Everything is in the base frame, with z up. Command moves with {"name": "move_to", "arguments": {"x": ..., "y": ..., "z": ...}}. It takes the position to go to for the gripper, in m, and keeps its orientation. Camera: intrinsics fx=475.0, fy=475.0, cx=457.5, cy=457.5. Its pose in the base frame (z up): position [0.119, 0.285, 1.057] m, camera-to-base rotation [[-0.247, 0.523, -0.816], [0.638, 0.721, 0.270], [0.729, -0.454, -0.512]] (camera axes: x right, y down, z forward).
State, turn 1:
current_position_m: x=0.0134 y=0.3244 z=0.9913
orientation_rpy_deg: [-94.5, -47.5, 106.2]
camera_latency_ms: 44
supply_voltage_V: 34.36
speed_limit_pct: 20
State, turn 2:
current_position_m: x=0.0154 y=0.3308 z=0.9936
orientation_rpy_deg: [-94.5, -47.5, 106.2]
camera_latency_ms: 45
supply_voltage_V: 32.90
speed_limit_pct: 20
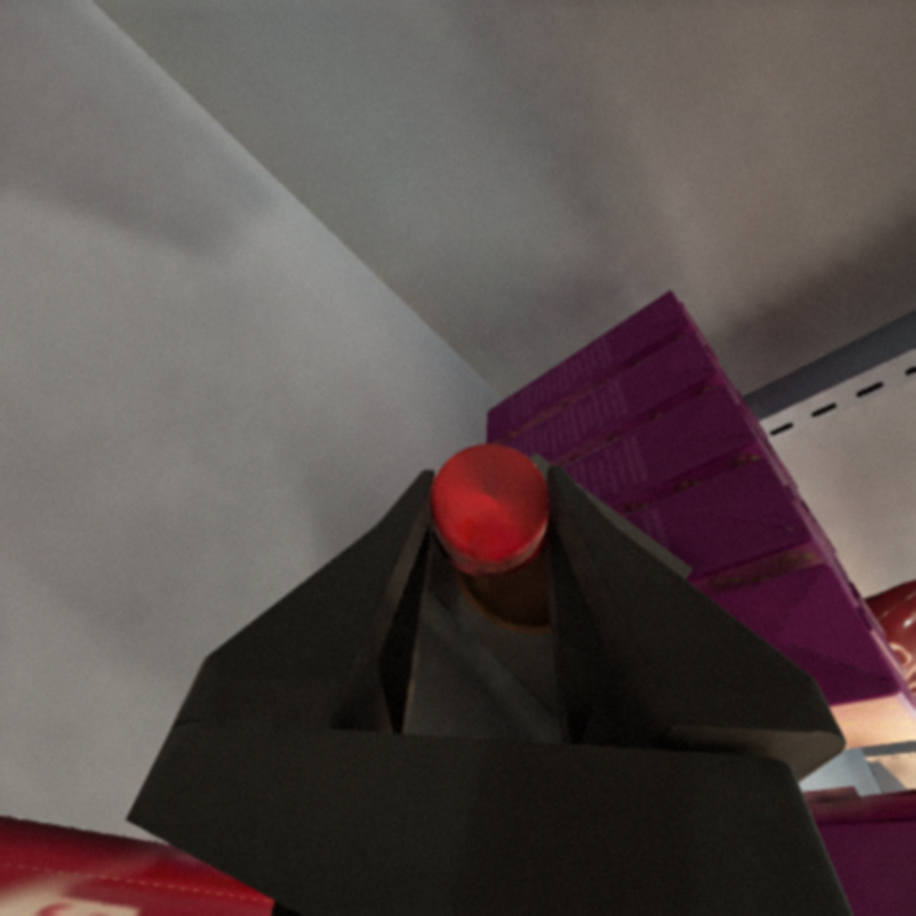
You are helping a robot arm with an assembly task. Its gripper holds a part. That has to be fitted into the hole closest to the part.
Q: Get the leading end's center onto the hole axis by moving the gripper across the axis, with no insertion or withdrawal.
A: {"name": "move_to", "arguments": {"x": 0.0144, "y": 0.3421, "z": 1.0019}}
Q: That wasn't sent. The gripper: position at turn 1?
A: x=0.0134 y=0.3244 z=0.9913
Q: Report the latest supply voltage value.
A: 32.90 V
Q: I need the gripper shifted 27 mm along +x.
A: {"name": "move_to", "arguments": {"x": 0.0424, "y": 0.3308, "z": 0.9936}}
